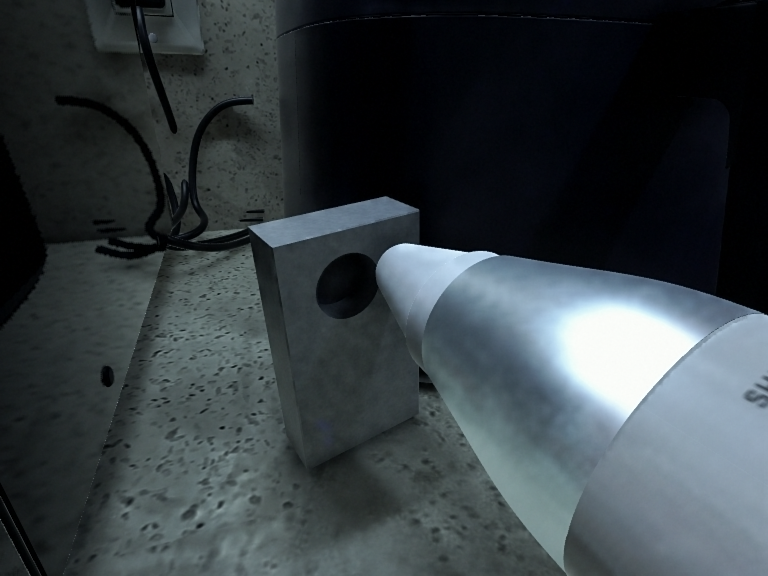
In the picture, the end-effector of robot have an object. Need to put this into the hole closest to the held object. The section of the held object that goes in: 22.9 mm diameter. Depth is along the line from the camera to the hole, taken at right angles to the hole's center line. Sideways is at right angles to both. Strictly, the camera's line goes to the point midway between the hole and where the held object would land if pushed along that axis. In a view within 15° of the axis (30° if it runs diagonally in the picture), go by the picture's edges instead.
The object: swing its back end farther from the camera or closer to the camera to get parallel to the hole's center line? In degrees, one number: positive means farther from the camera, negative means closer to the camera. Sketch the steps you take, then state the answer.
Leading end at (395, 267)
50 mm back along its center line: (499, 337)
If it were straight, that would be at (509, 335)
The difference has a component of 6.7 px closer to the camera
At about 2.3 px/mm, that's 6.7 / 2.3 = 2.9 mm
Its back end leans asin(2.9 / 50) = 3° that way, so its leading end points farther from the camera
Final answer: +3
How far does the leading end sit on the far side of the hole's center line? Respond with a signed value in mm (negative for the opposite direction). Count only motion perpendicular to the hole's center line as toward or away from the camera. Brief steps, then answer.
Leading end at (395, 267), hole at (348, 286)
Gap along the axis ≈ 5.8 mm
Pushed straight in, it lands at (386, 261)
Its miss has a component of 16.9 px farther from the camera
Scale that way ≈ 2.32 px/mm
Offset = 16.9 / 2.32 = 7.3 mm
Final answer: +7.3
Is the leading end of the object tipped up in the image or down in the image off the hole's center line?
up
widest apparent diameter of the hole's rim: 72 px
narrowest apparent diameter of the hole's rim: 57 px
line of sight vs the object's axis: 38°
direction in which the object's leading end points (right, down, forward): [-0.48, -0.38, 0.79]
